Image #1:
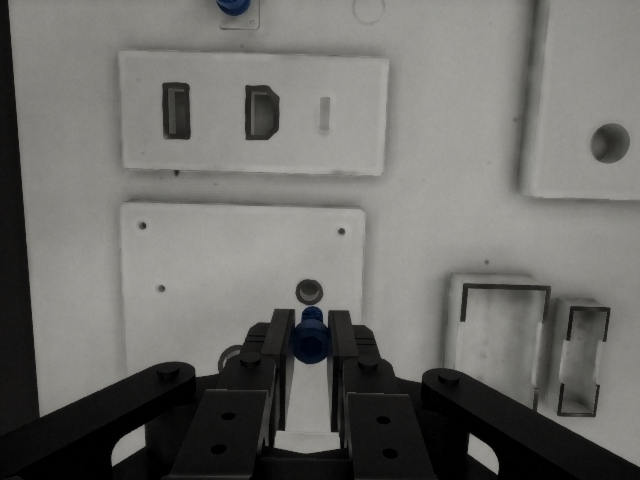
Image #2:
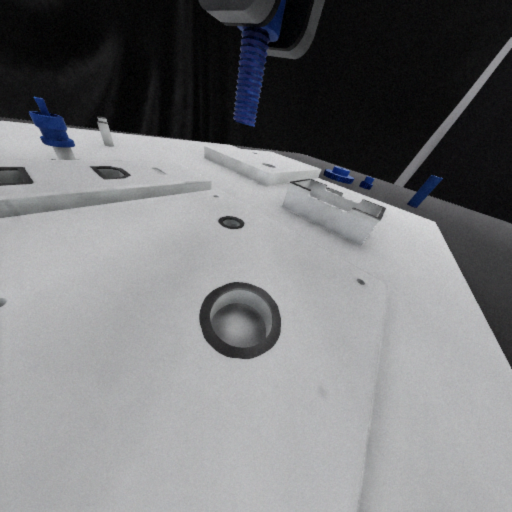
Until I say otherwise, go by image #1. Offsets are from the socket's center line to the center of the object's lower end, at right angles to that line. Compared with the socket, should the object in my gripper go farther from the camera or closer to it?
It should go farther from the camera.

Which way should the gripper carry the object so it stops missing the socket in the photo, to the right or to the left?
It should carry it to the left.

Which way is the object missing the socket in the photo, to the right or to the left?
It's missing it to the right.
